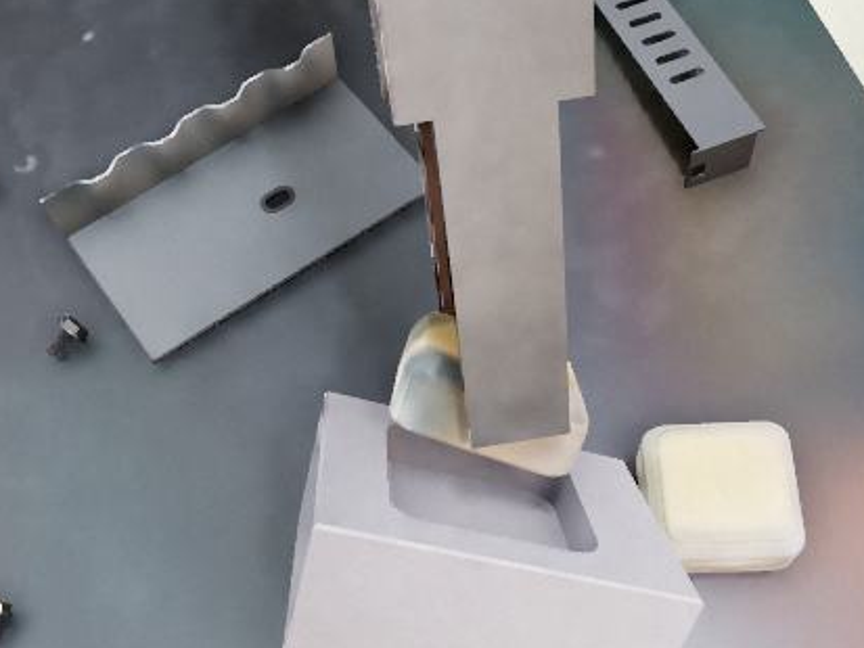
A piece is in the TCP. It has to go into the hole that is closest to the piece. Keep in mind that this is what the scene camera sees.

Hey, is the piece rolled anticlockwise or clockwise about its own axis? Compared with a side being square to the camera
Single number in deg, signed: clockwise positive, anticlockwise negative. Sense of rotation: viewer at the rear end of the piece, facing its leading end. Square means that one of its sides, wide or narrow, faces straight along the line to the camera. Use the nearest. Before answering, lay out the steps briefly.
Across its leading end, its midline runs from x=392, y=391 to x=560, y=448
Square to the camera, that would run from x=394, y=387 to x=561, y=453
So it's rolled about 9° anticlockwise
Answer: -9
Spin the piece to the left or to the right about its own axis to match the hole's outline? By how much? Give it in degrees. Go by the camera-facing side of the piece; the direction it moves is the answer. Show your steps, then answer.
Across its leading end, its midline runs from x=392, y=391 to x=560, y=448
Matched to the hole, that would run from x=392, y=395 to x=559, y=445
So it's rolled about 6° to the left
Answer: 6 degrees right
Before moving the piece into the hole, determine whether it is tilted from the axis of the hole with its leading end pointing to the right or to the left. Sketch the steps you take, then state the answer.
Leading end at x=478, y=420
10 mm back along its center line: x=497, y=371
If it were straight, that would be at x=494, y=370
The difference has a component of 3.0 px to the right
At about 5.52 px/mm, that's 3.0 / 5.52 = 0.5 mm
Its rear end leans asin(0.5 / 10) = 3° that way, so its leading end points to the left
Answer: Left
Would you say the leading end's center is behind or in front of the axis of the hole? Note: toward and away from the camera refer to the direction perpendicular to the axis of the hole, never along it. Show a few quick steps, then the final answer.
Leading end at x=478, y=420, hole at x=487, y=483
Gap along the axis ≈ 3.0 mm
Pushed straight in, it lands at x=473, y=434
Its miss has a component of 41.7 px away from the viewer
Scale that way ≈ 2.2 px/mm
Offset = 41.7 / 2.2 = 19.0 mm
Answer: Behind
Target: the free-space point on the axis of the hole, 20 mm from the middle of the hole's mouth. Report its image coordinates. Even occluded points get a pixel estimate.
x=525, y=373
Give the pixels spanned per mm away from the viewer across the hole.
2.5
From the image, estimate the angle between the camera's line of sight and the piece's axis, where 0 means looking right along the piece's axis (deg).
71
